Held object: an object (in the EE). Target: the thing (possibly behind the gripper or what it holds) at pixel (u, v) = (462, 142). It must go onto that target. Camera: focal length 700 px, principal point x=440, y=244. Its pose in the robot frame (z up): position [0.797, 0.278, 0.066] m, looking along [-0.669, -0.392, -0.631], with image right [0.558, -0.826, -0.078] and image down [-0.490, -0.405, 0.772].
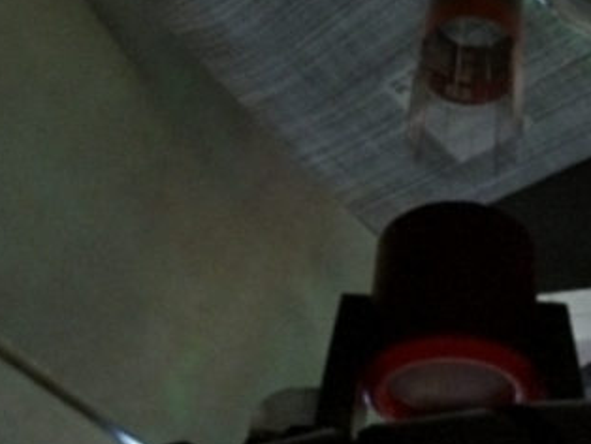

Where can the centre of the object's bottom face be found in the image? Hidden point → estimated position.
x=455, y=257
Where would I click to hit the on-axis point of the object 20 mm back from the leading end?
x=454, y=324
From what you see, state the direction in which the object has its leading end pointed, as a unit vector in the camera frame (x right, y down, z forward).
[0.02, -0.74, 0.67]
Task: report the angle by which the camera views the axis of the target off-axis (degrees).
42
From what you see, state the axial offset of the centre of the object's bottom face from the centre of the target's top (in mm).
38
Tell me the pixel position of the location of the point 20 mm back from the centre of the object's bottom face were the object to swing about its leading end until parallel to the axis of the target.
x=449, y=327
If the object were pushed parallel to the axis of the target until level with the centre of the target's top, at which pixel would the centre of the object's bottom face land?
x=464, y=148
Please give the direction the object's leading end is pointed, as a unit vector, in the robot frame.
[-0.07, 0.02, -1.00]
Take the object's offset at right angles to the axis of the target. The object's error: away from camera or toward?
Away from the camera.
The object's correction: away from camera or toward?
Toward the camera.
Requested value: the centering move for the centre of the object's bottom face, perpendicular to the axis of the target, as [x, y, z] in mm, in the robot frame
[1.6, 1.7, 0.0]
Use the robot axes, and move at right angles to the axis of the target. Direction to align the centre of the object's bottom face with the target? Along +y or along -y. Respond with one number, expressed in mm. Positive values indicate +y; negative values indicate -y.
+2
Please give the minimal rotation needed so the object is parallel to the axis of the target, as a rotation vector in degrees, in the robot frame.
[-1, -4, 0]
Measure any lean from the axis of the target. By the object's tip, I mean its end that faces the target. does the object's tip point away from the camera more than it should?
yes
